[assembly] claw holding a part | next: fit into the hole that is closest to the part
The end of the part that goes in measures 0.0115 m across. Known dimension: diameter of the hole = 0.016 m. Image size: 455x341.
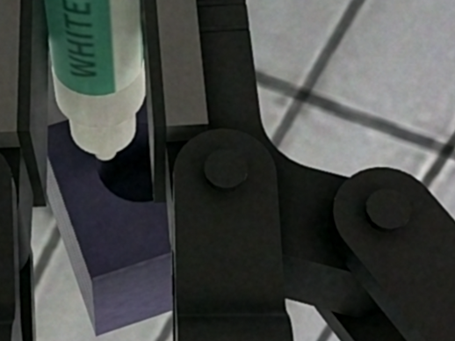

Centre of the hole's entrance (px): (140, 161)
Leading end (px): (105, 157)
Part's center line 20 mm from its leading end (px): (100, 88)
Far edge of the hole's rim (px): (140, 122)
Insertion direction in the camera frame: [-0.02, 0.45, 0.89]
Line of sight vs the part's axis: 34 deg
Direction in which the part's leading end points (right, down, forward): [0.01, 0.57, 0.82]
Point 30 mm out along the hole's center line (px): (143, 77)
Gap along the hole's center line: 2.0 mm
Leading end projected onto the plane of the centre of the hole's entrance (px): (105, 162)

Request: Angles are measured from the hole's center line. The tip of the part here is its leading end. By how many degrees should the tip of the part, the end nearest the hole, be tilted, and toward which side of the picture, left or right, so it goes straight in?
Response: 2° to the left

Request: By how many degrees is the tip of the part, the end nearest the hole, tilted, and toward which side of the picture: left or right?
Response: 2° to the right

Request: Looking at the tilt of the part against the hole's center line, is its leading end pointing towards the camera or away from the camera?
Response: Towards
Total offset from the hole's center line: 6.3 mm
